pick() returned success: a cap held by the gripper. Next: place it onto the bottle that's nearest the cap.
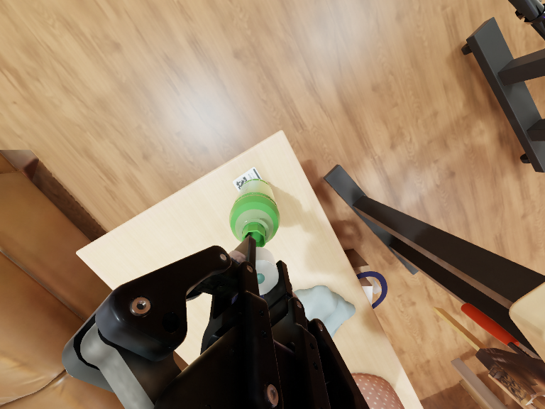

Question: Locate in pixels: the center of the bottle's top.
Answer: (253, 241)
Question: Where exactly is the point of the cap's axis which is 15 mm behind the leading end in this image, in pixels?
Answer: (258, 274)
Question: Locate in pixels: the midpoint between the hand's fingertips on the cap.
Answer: (259, 257)
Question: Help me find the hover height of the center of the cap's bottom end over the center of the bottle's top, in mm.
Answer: 35.3
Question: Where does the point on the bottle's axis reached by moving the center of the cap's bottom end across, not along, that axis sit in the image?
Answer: (252, 261)
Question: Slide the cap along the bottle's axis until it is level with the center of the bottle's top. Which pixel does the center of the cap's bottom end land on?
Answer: (256, 242)
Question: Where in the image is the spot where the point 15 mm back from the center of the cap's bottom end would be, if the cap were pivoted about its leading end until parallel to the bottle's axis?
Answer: (256, 274)
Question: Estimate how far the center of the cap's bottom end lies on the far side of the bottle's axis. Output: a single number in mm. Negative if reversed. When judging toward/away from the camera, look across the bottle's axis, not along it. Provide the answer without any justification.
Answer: 1.7
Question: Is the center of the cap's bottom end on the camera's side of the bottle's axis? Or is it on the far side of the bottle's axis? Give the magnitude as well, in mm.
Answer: 1.7 mm to the far side
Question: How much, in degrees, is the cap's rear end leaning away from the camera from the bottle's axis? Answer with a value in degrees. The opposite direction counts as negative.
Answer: -1
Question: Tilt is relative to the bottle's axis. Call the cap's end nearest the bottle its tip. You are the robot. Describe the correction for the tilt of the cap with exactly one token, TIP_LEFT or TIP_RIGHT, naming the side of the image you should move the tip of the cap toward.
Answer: TIP_RIGHT
